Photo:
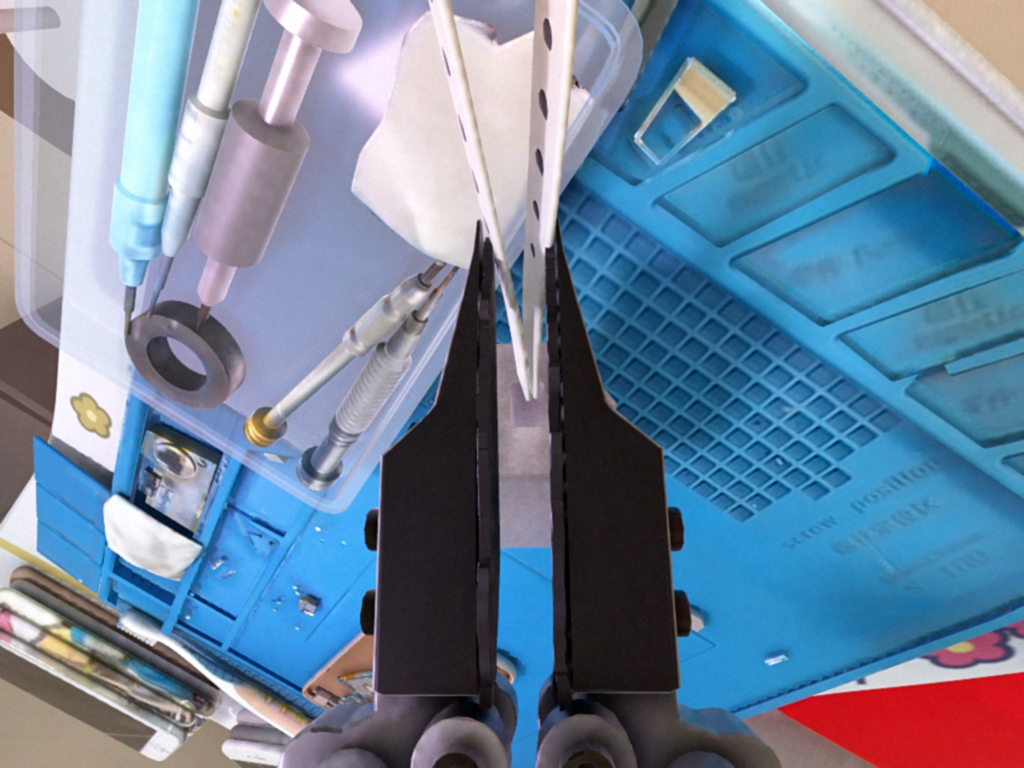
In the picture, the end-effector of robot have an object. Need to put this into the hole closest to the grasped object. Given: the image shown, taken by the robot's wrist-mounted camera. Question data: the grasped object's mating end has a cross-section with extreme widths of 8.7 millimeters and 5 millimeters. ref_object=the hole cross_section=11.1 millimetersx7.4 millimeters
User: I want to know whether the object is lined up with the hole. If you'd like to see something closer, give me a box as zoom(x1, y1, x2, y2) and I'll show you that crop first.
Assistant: zoom(410, 260, 620, 470)
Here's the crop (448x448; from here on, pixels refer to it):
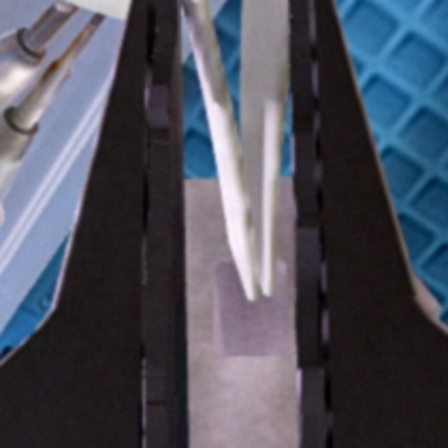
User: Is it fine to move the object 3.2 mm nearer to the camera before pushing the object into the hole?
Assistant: No. Tilt the object's tail end 4 degrees further from the camera, pivoting on its leading end. Twist it 16 degrees clockwise, as seen from its tail end. Then make that move, and guide it straight in.
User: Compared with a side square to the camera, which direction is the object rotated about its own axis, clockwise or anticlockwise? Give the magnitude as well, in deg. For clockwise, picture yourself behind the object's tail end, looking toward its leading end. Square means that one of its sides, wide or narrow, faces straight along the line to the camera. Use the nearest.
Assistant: 13 degrees anticlockwise
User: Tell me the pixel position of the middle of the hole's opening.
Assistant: [250, 307]
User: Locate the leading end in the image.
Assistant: [252, 265]
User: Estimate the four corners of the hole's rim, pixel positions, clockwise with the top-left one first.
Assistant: [214, 261], [286, 260], [288, 355], [212, 356]
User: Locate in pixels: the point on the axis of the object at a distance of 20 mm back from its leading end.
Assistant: [244, 155]
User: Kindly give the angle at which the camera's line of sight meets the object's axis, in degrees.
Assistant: 28
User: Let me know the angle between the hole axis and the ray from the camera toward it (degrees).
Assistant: 31
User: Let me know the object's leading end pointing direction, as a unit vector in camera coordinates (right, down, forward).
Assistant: [0.06, 0.47, 0.88]
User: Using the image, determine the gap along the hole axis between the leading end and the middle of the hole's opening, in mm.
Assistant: 2.7
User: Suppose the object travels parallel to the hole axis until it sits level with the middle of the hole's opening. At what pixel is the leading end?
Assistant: [253, 280]
